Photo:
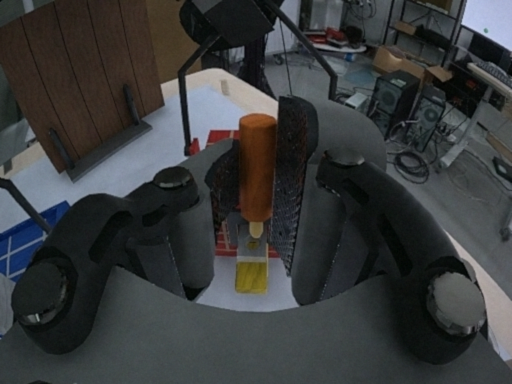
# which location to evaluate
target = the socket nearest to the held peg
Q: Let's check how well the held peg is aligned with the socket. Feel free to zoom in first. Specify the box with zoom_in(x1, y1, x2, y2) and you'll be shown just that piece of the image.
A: zoom_in(200, 180, 300, 280)
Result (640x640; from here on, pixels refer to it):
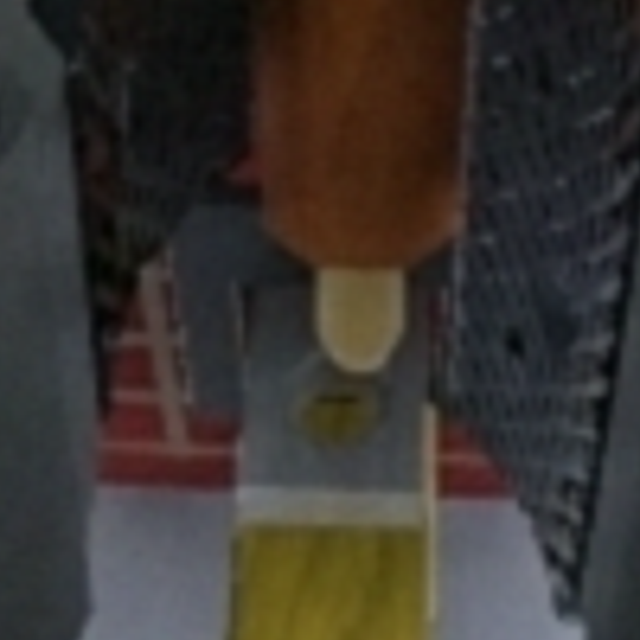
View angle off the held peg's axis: 41°
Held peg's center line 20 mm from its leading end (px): (362, 160)
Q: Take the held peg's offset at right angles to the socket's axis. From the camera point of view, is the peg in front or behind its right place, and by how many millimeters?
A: In front, 6 mm
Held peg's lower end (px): (358, 357)
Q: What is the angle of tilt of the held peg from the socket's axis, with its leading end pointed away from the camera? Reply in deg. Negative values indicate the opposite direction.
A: -11
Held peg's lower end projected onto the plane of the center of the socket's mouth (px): (356, 459)
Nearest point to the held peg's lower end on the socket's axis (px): (335, 292)
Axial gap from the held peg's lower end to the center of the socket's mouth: 17 mm
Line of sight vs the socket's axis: 29°
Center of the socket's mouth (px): (335, 398)
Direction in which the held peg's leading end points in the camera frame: [-0.01, 0.78, 0.62]
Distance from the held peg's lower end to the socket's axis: 6 mm
